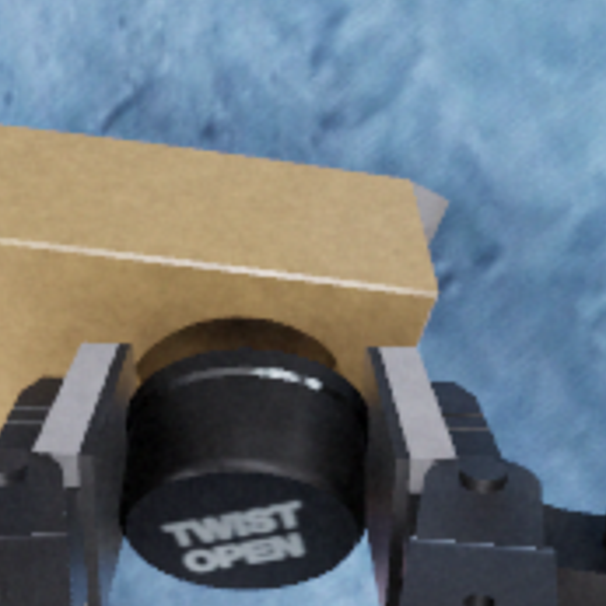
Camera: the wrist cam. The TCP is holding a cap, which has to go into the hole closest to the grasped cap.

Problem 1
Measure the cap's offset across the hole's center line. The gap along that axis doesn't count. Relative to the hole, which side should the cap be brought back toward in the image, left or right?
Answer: Left
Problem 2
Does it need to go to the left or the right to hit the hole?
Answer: left
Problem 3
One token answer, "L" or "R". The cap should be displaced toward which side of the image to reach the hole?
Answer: L
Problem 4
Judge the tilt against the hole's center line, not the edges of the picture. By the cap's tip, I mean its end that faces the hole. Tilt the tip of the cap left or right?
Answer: Left
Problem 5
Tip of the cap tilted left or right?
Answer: Right
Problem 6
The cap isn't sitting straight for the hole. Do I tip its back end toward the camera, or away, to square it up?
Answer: Toward
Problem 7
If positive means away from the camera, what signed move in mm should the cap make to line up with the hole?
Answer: +14 mm
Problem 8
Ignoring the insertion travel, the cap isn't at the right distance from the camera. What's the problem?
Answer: It's too close to the camera.
